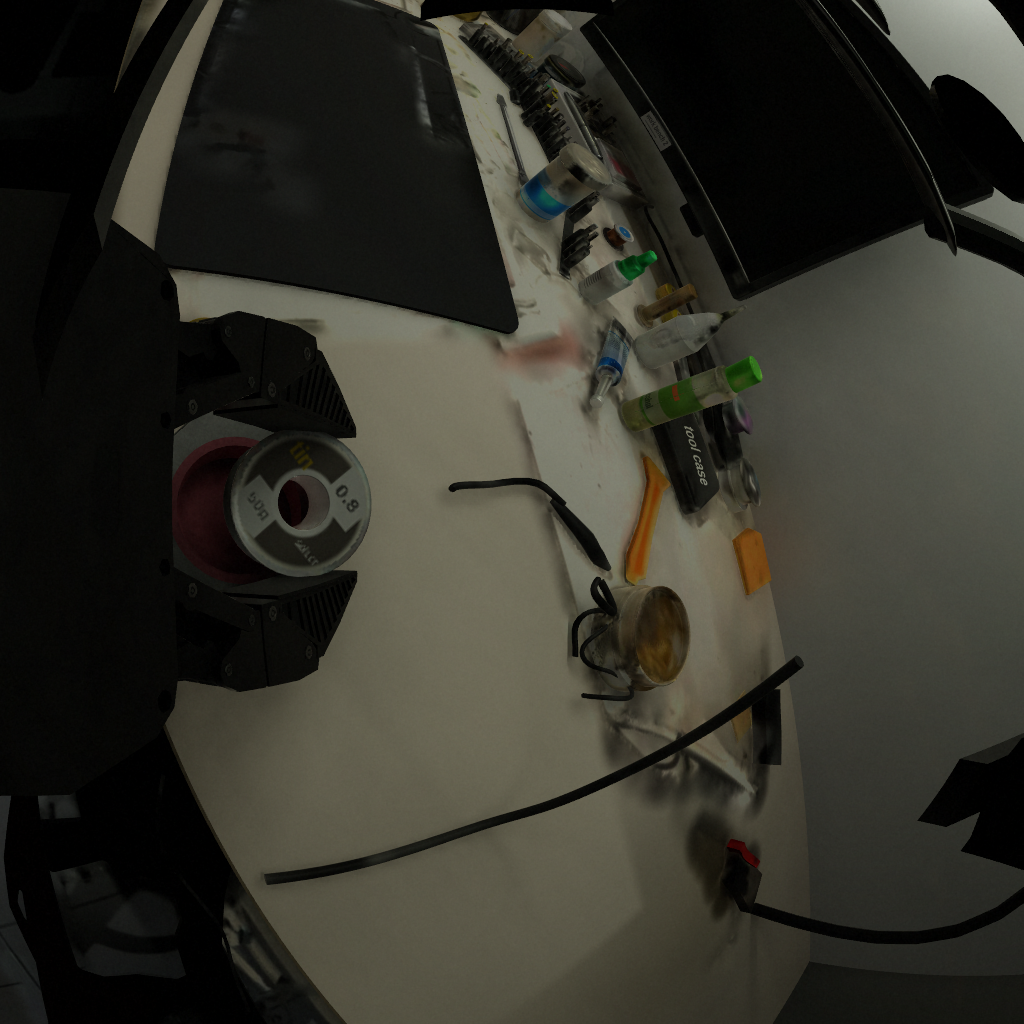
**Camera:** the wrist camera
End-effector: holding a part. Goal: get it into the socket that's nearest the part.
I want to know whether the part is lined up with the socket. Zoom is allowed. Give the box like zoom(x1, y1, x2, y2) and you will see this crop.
zoom(100, 360, 450, 710)
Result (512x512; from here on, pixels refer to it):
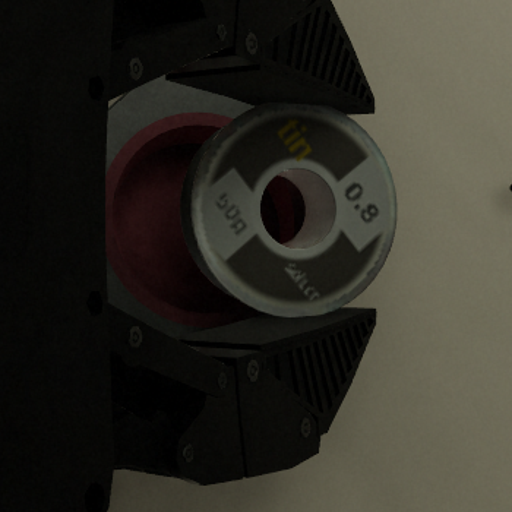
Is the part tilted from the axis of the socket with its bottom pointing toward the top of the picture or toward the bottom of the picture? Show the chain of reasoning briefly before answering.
Bottom at [272, 210]
30 mm back along its center line: [298, 211]
If it were straight, that would be at [299, 183]
The difference has a component of 26.6 px toward the bottom of the picture
At about 3.7 px/mm, that's 26.6 / 3.7 = 7.2 mm
Its top leans asin(7.2 / 30) = 14° that way, so its bottom points toward the top of the picture
Final answer: Up
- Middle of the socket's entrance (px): [205, 216]
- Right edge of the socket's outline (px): [294, 233]
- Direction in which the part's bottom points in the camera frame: [-0.63, -0.02, 0.78]
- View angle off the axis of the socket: 16°
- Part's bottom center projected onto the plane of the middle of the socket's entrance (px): [264, 217]
